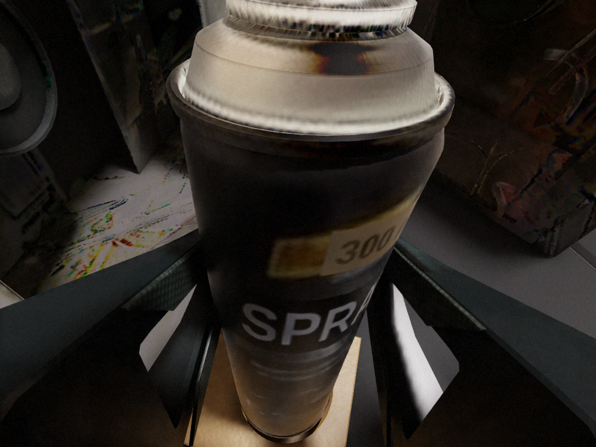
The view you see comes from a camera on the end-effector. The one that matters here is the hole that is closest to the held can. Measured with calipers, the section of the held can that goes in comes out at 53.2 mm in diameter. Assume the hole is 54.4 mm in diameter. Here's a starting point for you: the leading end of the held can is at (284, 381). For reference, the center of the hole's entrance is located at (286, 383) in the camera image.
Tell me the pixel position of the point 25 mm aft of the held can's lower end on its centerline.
(286, 363)
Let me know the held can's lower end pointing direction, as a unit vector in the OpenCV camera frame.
[-0.07, 0.72, 0.69]
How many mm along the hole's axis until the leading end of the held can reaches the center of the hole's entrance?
Hard to tell when looking along the axis: roughly 0 to 13 mm. A side view would help.
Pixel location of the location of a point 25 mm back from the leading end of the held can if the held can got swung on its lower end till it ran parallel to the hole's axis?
(286, 369)
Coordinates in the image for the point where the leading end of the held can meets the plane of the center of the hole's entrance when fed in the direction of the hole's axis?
(284, 382)
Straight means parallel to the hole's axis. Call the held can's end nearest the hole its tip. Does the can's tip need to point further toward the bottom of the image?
No
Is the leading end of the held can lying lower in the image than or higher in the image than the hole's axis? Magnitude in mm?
0.8 mm higher
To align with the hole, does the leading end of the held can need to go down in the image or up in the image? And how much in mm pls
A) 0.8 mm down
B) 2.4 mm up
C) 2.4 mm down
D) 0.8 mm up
A
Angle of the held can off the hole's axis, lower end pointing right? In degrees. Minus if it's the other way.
0
